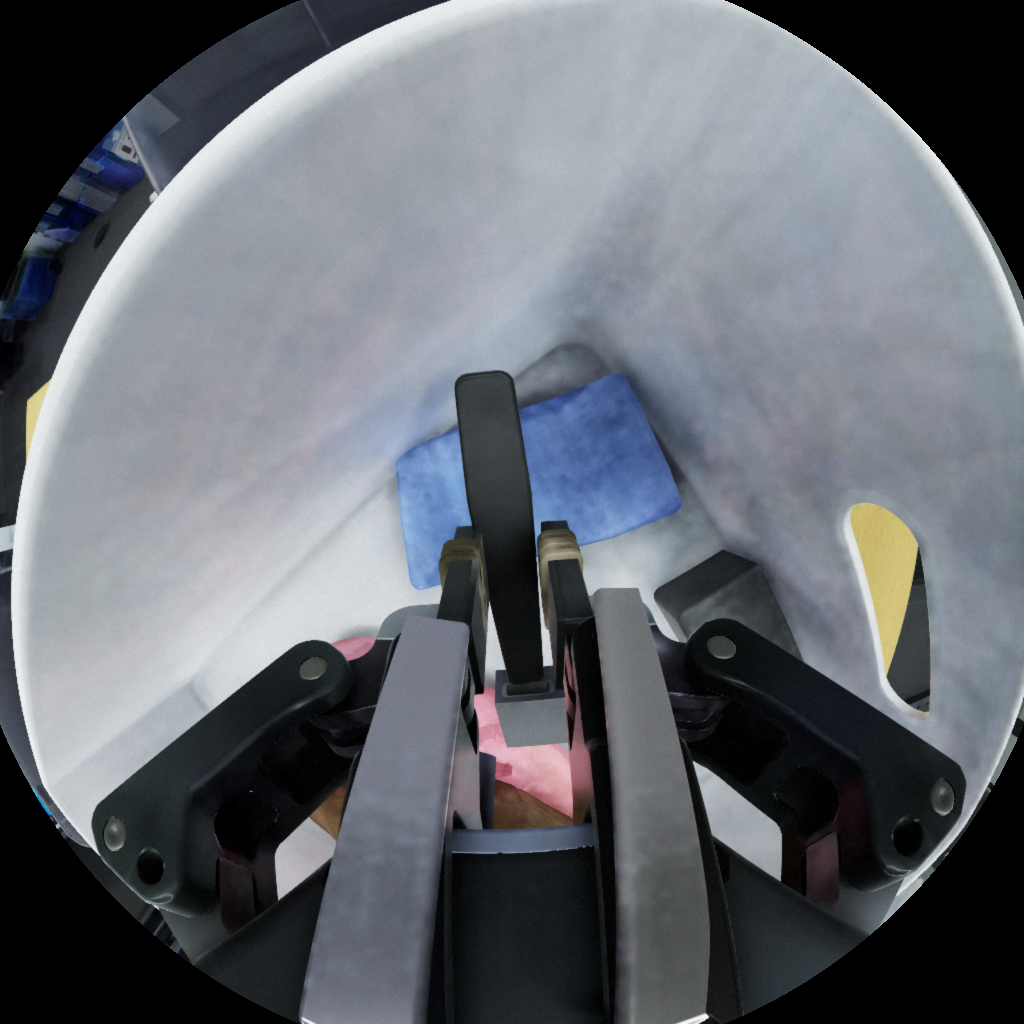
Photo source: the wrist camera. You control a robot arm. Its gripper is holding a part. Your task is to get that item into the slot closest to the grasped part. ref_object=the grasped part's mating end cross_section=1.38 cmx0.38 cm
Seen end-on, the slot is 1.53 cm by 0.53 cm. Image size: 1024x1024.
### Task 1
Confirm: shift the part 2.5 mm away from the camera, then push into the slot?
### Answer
Not yet. That move goes the wrong way. Roll the part 7° clockwise, as seen from its tail end. Shift the part 2.5 mm toward the camera. Then push it straight in.

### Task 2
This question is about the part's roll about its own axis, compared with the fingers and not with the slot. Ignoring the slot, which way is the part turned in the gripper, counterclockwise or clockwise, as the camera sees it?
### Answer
It's turned counterclockwise in the gripper.

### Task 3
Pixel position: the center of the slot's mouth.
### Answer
(527, 688)

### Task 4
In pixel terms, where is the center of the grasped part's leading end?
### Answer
(526, 680)

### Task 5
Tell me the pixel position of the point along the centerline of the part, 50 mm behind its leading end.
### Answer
(511, 574)

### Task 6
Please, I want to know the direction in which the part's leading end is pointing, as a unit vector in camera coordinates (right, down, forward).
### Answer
[0.11, 0.87, 0.48]

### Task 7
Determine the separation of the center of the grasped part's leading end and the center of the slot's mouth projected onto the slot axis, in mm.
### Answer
1.7 mm

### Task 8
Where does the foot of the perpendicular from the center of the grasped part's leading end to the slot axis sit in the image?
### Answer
(527, 685)

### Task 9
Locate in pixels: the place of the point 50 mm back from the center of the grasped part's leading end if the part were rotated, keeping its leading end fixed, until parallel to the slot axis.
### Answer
(511, 572)

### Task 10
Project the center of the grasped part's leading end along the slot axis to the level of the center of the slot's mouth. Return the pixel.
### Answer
(527, 683)

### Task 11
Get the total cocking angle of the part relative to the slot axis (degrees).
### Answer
1°
